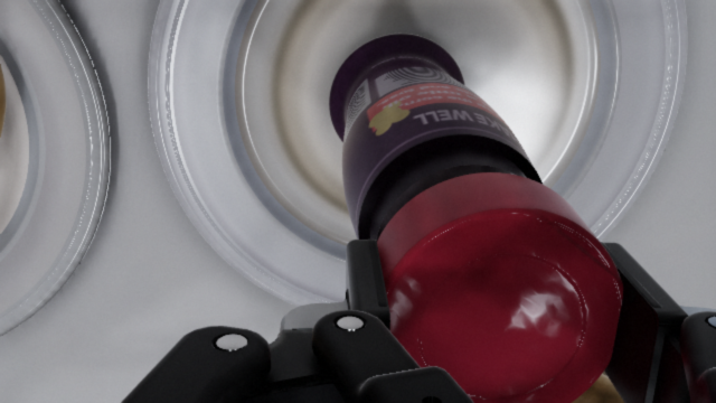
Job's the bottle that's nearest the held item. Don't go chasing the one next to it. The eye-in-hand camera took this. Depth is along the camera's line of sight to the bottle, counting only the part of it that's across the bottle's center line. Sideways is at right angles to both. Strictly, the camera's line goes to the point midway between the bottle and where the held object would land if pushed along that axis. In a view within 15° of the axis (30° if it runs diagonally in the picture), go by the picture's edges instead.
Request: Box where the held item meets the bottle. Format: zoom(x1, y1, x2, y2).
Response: zoom(330, 23, 710, 403)
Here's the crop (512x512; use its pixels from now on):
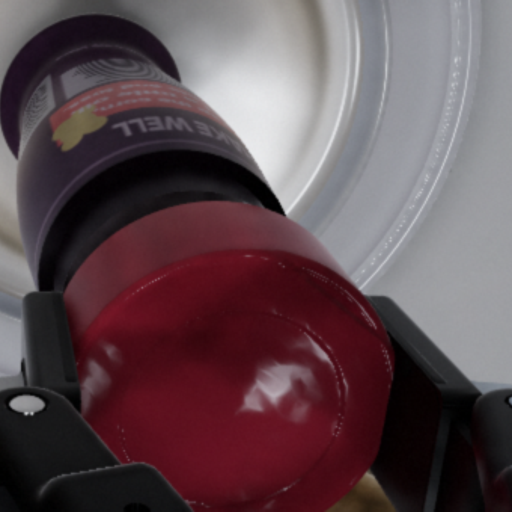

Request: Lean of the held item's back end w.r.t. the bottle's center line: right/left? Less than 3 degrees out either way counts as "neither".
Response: neither

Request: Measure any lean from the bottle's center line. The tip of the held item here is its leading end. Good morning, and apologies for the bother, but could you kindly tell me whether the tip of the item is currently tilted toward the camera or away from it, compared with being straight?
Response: Away

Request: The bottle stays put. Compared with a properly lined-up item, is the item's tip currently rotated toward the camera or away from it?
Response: The tip is rotated 5° away from the camera.

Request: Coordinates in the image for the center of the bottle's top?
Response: [180, 301]

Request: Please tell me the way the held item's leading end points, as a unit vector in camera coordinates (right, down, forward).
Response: [-0.05, -0.38, 0.92]

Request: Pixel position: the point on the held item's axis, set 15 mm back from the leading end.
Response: [222, 391]

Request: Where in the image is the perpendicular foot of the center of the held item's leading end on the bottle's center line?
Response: [200, 344]

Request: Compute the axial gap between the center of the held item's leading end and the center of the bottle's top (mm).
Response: 13.9

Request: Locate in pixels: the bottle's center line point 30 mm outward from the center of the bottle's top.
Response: [226, 401]

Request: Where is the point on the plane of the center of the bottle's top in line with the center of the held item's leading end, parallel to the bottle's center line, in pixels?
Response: [183, 301]

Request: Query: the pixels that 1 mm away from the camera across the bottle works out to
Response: 4.9

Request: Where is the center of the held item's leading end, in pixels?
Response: [202, 343]

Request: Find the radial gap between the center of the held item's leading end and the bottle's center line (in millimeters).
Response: 0.4
